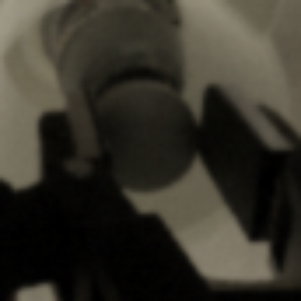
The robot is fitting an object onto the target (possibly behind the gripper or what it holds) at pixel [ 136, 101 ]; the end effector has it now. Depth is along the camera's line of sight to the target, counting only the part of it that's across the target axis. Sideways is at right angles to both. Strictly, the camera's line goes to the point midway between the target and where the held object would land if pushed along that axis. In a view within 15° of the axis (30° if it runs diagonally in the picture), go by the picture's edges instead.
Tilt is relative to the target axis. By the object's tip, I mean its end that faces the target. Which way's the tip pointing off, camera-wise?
Away from the camera.
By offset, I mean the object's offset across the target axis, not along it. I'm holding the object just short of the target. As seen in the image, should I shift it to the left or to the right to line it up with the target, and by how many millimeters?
To the right, 3.3 mm
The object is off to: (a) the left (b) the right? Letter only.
a
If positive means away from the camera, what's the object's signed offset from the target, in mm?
+4.6 mm
